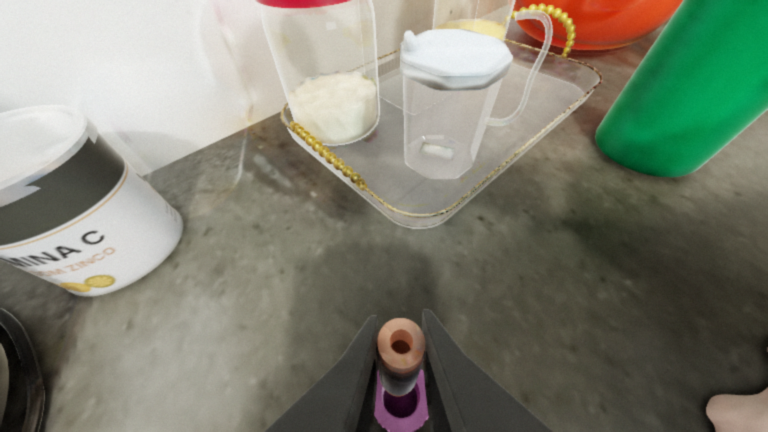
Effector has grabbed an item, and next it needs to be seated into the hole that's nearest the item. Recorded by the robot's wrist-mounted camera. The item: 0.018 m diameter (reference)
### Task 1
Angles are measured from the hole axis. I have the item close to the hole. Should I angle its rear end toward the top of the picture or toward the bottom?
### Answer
Bottom
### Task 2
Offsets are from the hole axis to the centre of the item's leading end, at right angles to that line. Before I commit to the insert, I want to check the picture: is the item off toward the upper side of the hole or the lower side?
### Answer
It's off toward the upper side in the picture.
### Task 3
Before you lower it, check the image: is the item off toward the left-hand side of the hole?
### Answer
Yes
